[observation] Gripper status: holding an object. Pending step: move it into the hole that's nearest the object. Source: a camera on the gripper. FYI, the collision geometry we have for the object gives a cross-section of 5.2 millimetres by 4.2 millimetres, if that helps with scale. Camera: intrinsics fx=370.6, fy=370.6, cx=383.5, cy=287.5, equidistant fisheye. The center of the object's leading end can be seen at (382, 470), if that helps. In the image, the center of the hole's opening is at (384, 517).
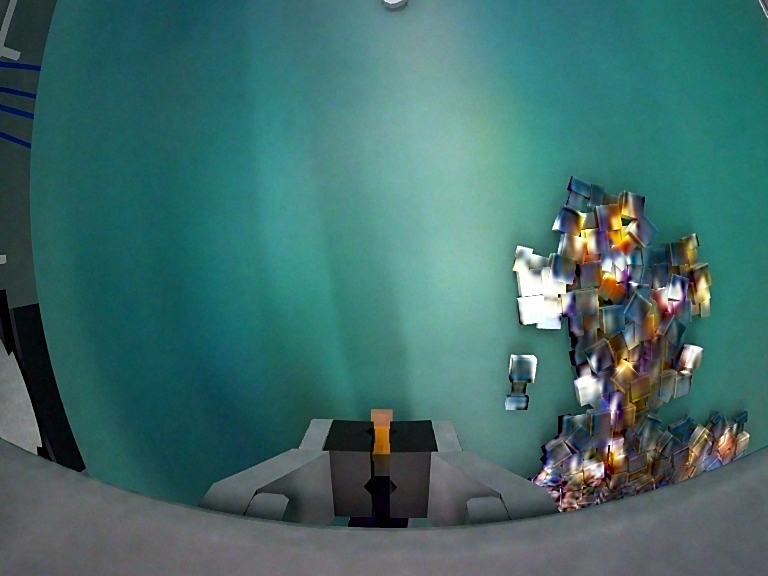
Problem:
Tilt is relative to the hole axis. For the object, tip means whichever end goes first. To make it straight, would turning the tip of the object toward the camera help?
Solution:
No
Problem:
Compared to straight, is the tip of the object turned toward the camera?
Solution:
Yes
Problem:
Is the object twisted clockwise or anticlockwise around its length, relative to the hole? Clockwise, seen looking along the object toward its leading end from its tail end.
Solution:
Anticlockwise
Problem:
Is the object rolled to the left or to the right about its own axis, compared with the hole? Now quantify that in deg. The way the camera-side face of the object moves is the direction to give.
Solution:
Right, 8°
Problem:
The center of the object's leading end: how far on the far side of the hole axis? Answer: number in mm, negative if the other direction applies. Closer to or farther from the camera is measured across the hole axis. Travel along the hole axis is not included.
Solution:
5.9
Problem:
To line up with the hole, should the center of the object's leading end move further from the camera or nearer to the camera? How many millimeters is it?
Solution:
Nearer, 5.9 mm
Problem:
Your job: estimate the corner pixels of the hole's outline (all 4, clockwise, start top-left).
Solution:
(374, 508), (396, 511), (393, 525), (371, 523)
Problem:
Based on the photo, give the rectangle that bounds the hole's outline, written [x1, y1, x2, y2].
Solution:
[371, 508, 396, 525]
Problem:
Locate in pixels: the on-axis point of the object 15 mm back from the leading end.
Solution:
(381, 421)
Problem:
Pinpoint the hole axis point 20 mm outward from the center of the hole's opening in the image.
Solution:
(382, 473)
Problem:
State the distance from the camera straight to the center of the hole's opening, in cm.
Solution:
10.4 cm
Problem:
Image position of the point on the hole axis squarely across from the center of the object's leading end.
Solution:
(383, 489)
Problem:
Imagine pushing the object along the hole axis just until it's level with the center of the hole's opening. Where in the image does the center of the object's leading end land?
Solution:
(383, 499)
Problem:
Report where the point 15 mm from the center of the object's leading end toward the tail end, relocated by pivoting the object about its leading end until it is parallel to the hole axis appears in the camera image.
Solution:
(381, 430)
